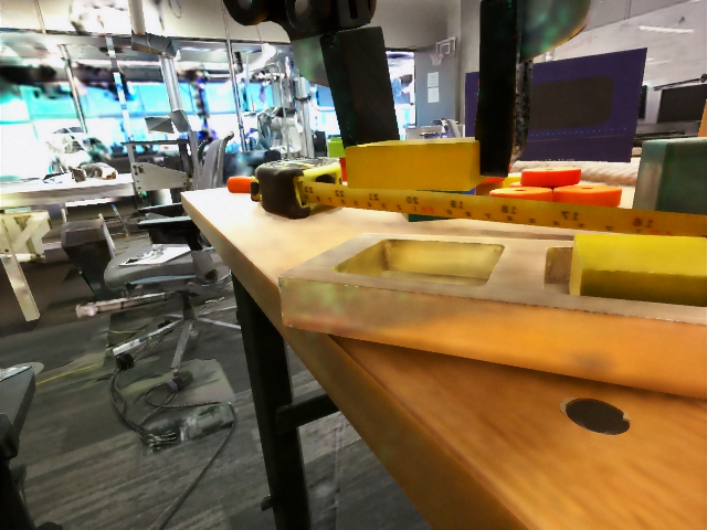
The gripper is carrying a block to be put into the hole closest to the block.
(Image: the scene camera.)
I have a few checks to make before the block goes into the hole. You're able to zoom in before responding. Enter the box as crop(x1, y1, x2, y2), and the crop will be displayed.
crop(260, 10, 620, 370)
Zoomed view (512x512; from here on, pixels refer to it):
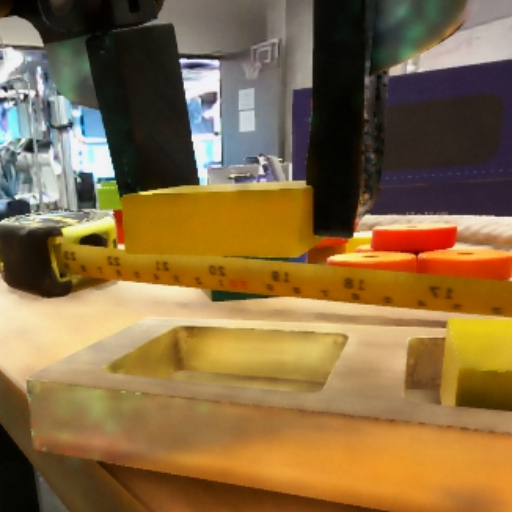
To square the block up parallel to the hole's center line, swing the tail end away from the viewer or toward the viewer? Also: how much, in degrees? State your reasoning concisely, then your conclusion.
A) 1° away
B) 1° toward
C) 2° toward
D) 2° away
If it were straight, the block would be seen about 84° from end-on
It's seen about 82° from end-on
Its tail end leans 84 - 82 = 2° toward the viewer, so its lower end points away from the viewer
So: D
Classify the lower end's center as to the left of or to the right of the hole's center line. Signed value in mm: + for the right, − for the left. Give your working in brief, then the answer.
Lower end at (231, 244), hole at (232, 352)
Gap along the axis ≈ 20.6 mm
Pushed straight in, it lands at (233, 349)
Its miss has a component of 1.0 px to the right
Scale that way ≈ 5.11 px/mm
Offset = 1.0 / 5.11 = 0.2 mm
So: 0.2
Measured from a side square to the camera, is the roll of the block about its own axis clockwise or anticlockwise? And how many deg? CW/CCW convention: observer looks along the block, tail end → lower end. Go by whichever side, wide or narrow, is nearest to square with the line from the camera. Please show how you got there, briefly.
Across its lower end, its midline runs from (155, 244) to (319, 245)
Square to the camera, that would run from (147, 248) to (319, 241)
So it's rolled about 19° clockwise
So: 19° clockwise
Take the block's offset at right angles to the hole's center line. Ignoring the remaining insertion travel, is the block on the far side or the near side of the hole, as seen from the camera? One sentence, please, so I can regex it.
It is on the far side.
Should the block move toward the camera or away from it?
toward
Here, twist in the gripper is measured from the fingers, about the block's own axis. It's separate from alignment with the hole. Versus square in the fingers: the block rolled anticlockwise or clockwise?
anticlockwise
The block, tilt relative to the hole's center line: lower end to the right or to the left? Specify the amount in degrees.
1° left
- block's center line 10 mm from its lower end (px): (231, 189)
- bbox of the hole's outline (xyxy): [96, 325, 350, 396]
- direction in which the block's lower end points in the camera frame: [0.06, 0.94, 0.34]
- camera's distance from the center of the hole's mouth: 11.1 cm
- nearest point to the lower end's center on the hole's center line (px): (230, 246)
